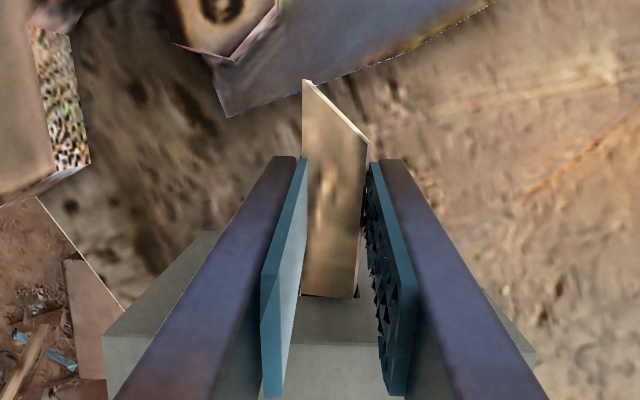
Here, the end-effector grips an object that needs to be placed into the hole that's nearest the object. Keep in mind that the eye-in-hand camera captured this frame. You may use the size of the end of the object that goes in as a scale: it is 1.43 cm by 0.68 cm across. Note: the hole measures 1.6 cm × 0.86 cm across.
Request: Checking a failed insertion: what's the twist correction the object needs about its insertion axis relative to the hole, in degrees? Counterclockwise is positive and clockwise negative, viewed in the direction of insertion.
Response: 12.7°

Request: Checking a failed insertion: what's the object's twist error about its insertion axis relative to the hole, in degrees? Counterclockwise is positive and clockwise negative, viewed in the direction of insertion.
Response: -12.7°

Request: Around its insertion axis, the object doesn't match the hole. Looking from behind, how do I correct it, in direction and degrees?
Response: Counter-clockwise by 12.7°

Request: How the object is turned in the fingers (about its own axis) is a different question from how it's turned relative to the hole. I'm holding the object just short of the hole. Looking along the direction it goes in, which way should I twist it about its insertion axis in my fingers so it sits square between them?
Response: Counterclockwise

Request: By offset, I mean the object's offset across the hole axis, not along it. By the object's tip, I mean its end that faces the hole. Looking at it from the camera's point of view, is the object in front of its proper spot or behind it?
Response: front

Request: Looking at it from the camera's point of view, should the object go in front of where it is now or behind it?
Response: behind
